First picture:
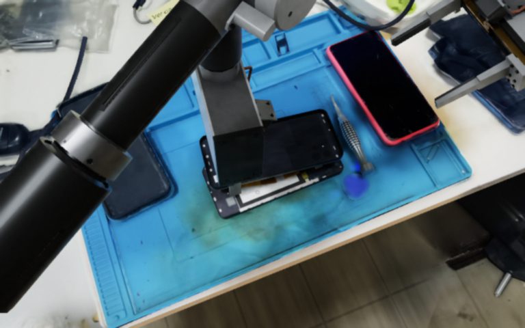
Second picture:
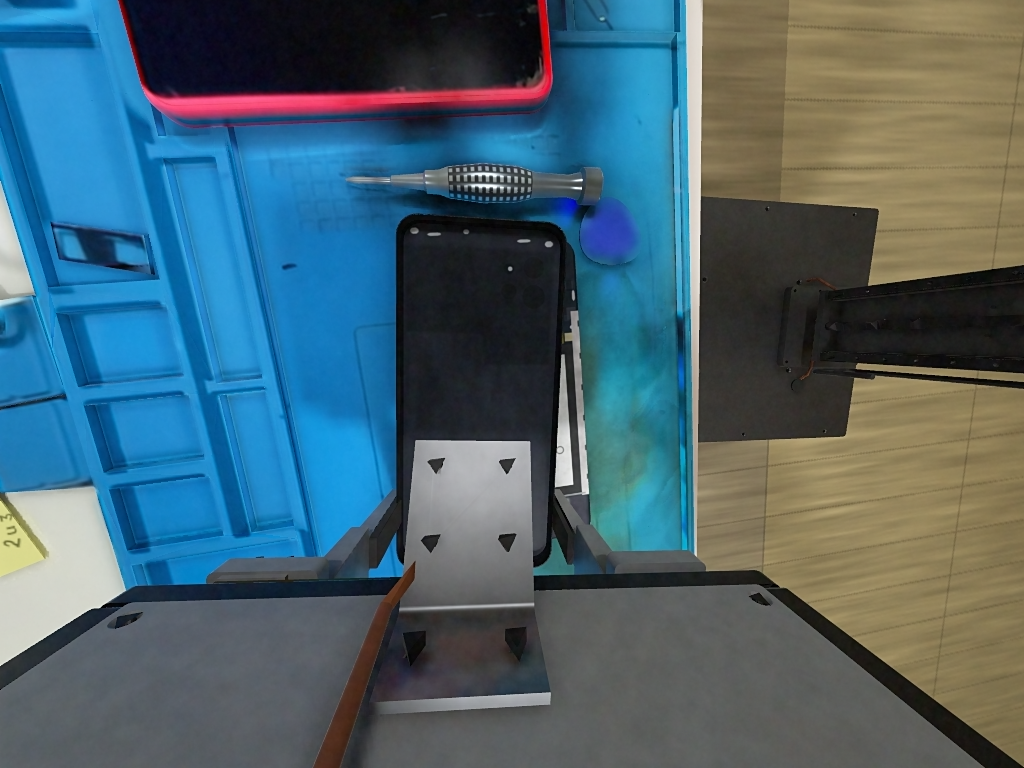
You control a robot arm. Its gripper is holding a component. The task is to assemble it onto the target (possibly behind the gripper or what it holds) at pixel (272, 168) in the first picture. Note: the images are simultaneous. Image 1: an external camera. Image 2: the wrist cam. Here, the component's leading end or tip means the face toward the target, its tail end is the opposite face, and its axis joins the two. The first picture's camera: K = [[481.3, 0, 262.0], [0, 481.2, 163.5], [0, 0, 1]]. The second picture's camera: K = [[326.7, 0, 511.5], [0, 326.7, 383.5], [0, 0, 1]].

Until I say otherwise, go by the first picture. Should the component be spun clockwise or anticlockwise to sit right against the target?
anticlockwise
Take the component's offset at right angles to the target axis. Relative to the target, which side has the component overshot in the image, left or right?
Left
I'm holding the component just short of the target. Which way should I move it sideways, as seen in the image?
Right.
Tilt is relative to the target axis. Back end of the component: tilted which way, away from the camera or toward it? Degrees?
Away from the camera, 4°
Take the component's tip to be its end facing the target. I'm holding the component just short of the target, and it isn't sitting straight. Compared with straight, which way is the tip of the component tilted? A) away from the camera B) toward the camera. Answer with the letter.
B
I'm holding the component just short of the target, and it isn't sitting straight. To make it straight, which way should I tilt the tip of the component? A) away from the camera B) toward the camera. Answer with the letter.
A
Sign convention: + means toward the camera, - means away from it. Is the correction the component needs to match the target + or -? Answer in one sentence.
The correction is +.
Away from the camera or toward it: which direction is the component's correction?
Toward the camera.
